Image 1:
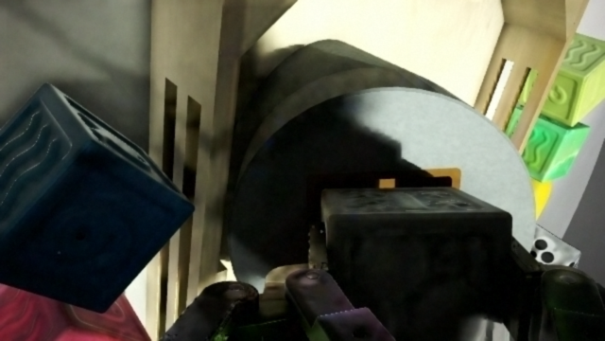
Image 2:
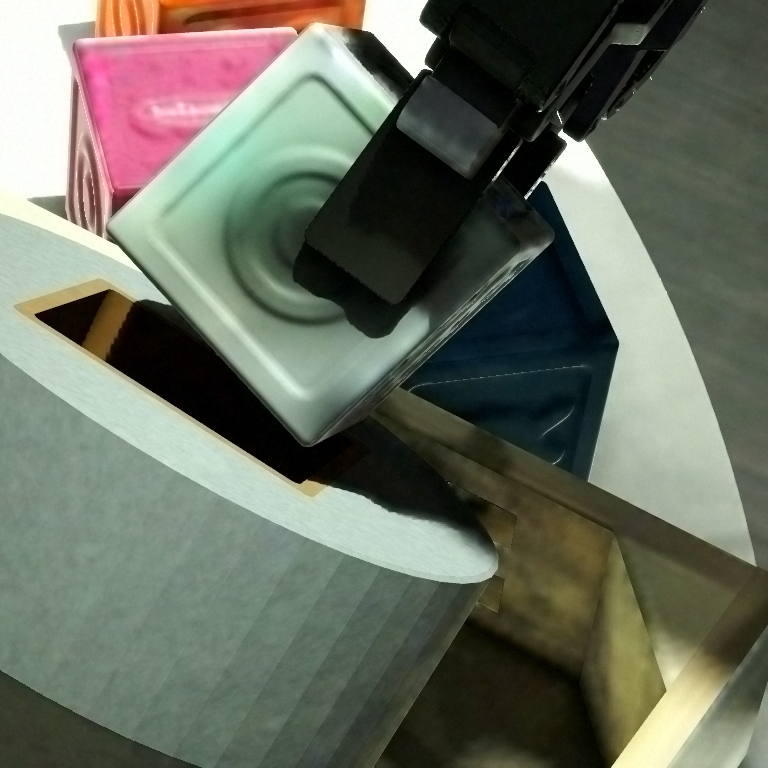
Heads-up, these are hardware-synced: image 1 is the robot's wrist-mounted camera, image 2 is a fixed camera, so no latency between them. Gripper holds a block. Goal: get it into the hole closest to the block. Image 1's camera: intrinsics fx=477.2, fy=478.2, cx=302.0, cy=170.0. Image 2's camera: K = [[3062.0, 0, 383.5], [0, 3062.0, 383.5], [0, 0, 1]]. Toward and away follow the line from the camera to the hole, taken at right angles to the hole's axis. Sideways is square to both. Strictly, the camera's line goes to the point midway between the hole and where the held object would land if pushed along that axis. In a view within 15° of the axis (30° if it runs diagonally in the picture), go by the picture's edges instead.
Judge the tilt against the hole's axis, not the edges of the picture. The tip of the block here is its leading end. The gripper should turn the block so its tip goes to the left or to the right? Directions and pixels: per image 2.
So the tip goes to the right.
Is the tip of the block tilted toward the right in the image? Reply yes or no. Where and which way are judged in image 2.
no
